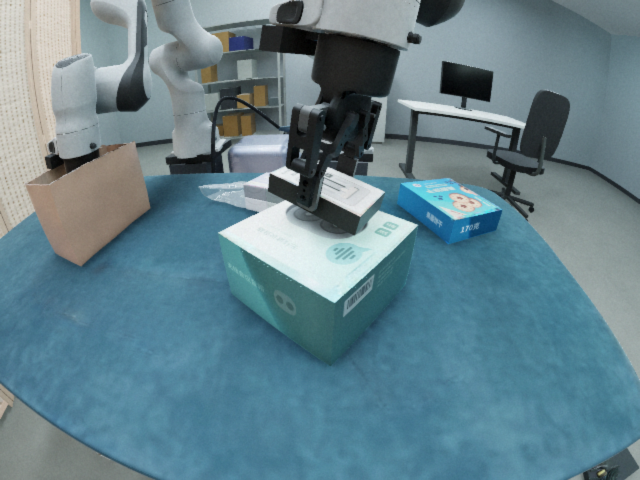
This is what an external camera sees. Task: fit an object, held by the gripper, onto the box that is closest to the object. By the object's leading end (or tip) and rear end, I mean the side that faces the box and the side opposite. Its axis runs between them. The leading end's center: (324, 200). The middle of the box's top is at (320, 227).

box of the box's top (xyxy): [216, 187, 419, 304]
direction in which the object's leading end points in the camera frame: [-0.18, 0.78, 0.61]
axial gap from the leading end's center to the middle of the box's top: 24 mm
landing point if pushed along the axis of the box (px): (324, 218)
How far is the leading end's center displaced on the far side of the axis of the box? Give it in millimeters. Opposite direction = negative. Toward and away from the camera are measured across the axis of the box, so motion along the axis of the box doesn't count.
21
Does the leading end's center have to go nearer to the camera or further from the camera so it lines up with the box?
nearer
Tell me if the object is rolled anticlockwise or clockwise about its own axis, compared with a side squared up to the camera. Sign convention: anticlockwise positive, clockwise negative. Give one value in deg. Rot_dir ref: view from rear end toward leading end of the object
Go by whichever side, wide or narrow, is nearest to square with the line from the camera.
-25
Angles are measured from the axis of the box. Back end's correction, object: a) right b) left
b
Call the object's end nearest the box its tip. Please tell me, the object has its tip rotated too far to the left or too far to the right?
Too far to the left.
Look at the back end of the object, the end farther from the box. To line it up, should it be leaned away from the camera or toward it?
Away
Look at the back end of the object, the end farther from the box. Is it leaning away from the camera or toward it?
Toward it
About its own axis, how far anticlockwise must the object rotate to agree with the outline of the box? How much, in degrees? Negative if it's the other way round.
-8
